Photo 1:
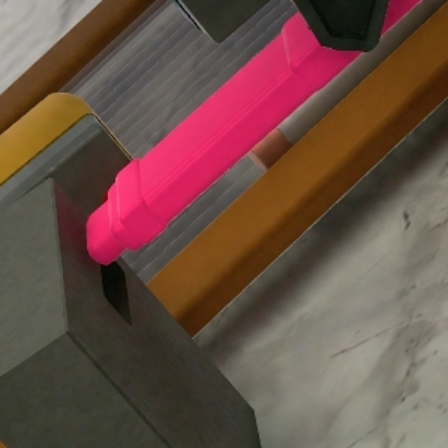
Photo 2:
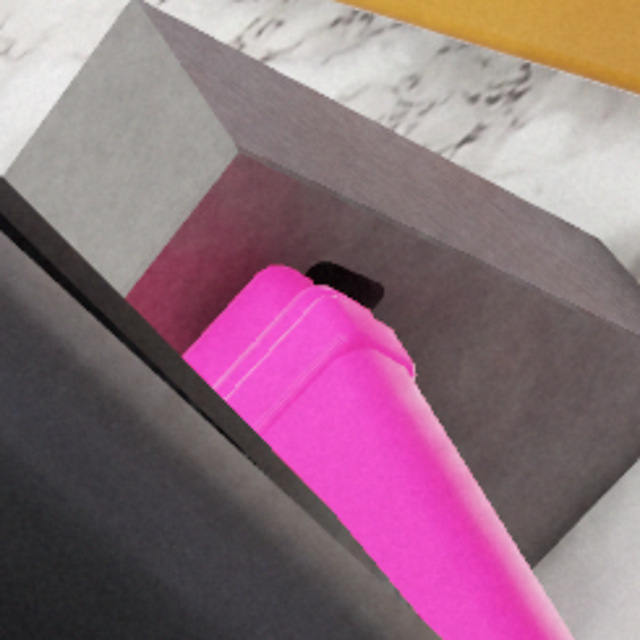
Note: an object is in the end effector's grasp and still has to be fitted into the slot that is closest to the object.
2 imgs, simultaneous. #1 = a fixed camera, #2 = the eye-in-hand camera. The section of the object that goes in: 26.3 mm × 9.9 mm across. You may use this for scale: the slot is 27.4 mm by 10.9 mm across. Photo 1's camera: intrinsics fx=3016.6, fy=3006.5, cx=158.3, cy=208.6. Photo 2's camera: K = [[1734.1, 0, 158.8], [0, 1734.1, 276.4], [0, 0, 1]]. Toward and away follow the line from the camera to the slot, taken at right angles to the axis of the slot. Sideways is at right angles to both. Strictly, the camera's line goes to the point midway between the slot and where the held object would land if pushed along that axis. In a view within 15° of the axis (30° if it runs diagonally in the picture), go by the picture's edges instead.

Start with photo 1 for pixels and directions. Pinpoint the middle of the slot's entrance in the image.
[114, 283]
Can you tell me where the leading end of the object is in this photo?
[92, 246]
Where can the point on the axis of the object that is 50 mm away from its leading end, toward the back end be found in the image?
[250, 105]
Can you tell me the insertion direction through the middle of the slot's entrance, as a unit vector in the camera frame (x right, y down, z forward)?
[-0.80, 0.55, 0.22]
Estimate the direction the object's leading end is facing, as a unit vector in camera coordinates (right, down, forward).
[-0.72, 0.64, 0.26]
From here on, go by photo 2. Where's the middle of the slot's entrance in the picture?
[273, 370]
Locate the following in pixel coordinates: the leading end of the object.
[230, 330]
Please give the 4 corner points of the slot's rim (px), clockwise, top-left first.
[319, 256], [391, 288], [232, 474], [158, 451]
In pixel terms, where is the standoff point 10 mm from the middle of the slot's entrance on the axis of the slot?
[314, 436]
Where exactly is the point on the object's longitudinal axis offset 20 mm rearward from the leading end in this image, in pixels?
[296, 460]
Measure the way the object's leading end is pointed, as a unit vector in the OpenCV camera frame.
[-0.26, -0.56, 0.79]
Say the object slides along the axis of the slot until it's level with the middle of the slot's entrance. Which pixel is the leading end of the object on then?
[226, 323]
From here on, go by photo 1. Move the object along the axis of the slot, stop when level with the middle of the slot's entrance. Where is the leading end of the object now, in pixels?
[89, 248]
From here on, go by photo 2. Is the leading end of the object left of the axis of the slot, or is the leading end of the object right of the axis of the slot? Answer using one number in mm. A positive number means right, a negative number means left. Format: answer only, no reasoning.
-1.6
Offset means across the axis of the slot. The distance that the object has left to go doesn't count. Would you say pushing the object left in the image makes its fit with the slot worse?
Yes
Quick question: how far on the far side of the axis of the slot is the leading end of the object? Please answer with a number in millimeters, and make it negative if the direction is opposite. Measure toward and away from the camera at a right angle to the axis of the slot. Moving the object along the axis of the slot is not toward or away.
-9.9
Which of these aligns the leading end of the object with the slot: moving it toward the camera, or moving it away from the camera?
away
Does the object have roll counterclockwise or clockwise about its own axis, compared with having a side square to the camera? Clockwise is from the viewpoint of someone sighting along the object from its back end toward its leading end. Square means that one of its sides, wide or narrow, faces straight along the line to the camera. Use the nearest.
counterclockwise
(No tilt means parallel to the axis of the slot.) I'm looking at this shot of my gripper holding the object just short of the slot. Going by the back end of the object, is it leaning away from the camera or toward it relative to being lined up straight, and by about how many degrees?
Toward the camera, 7°
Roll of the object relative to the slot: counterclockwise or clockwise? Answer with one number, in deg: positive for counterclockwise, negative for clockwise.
-4
